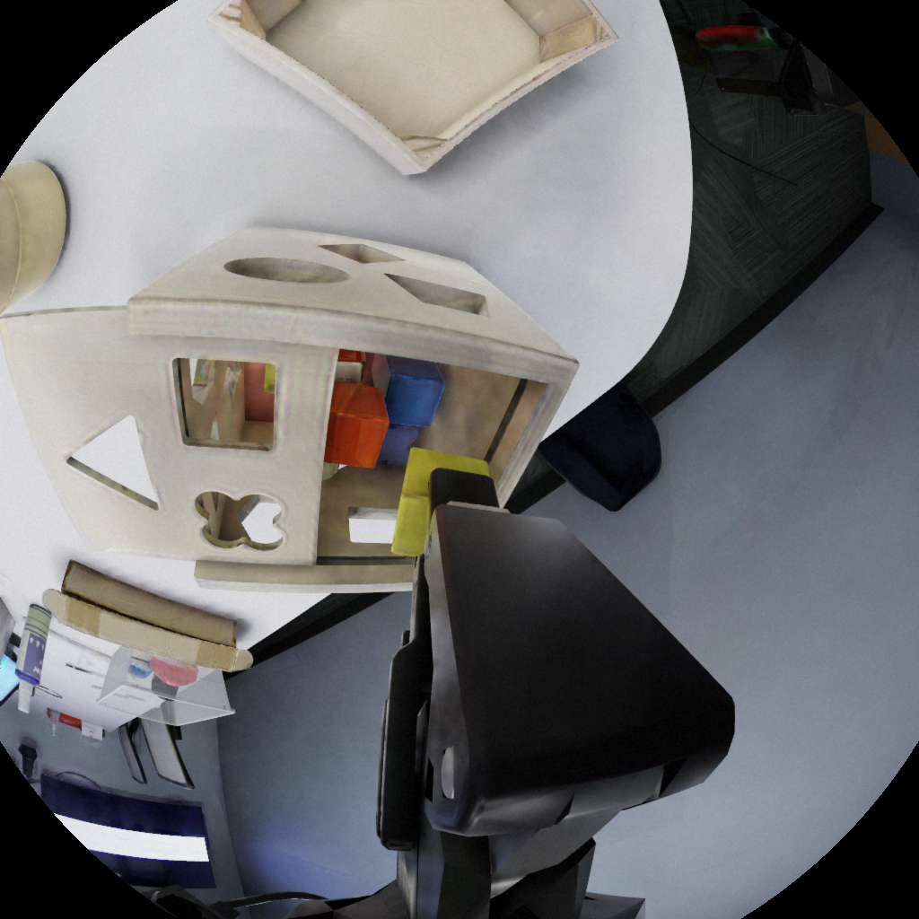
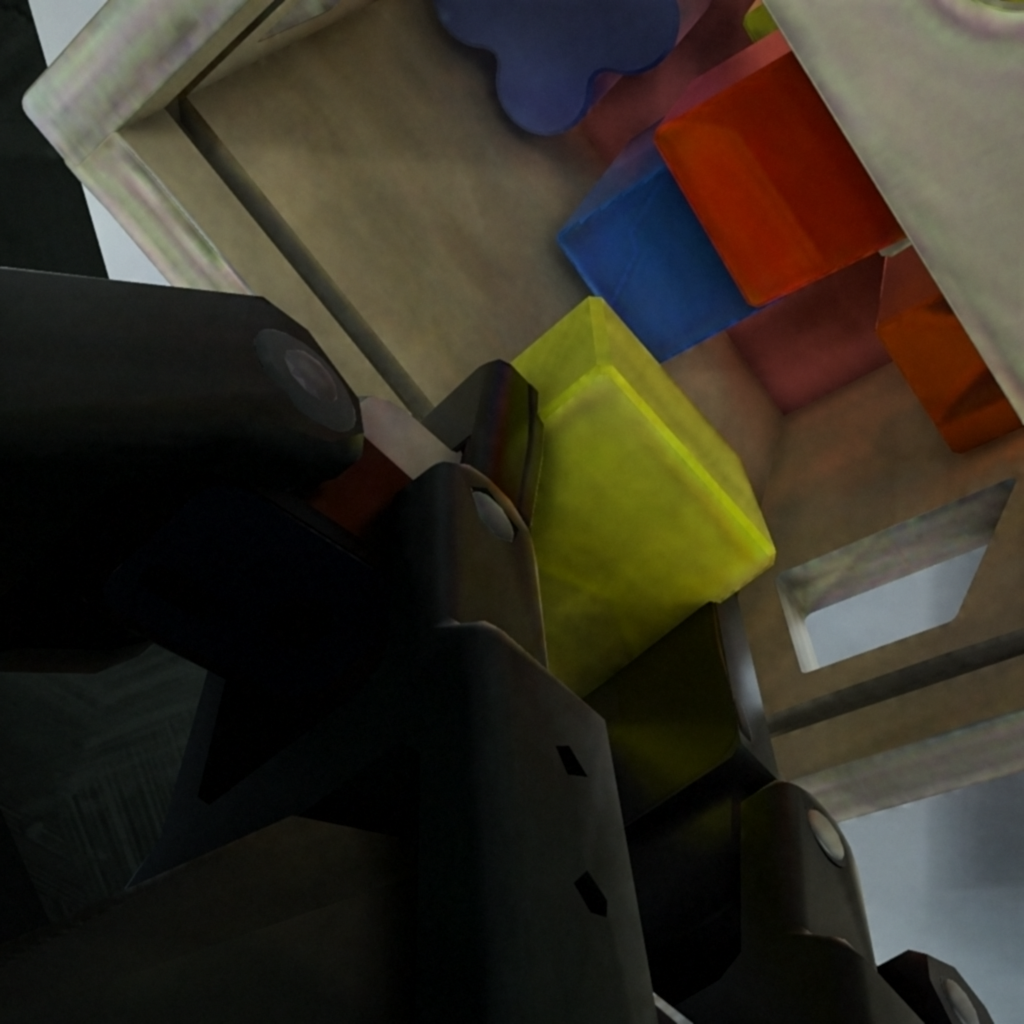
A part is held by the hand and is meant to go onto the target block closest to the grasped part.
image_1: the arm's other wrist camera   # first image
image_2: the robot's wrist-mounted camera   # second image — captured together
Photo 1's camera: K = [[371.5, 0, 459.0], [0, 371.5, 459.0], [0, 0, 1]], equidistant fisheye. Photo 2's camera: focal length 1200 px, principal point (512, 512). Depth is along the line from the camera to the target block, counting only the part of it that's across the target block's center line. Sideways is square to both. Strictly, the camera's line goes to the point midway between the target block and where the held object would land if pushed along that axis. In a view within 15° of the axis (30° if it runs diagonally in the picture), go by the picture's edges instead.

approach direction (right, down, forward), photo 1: [-0.27, -0.67, 0.69]
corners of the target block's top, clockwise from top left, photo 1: (391, 374), (447, 383), (430, 428), (378, 422)
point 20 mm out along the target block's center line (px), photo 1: (419, 426)
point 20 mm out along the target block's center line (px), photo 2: (644, 313)
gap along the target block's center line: 60 mm
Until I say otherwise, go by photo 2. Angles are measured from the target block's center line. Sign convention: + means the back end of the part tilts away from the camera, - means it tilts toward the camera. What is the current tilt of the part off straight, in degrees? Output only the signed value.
-13.8
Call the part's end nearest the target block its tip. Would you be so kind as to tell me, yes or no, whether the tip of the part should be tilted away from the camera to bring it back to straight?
No
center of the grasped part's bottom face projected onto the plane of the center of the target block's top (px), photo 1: (415, 400)
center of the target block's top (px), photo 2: (669, 266)
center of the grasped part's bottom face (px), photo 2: (581, 450)
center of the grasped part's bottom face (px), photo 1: (441, 483)
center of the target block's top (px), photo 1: (412, 403)
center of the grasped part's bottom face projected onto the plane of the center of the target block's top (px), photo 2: (670, 277)
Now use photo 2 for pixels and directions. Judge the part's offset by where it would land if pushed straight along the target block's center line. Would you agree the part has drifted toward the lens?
No
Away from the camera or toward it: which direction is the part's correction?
Toward the camera.
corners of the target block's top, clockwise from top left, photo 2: (551, 237), (696, 144), (792, 295), (645, 374)
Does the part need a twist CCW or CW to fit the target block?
It needs a 5.4° twist CW.
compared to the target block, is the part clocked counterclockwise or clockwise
counterclockwise
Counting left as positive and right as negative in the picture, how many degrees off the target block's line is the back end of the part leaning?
-11.2°
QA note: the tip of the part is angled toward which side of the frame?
Left
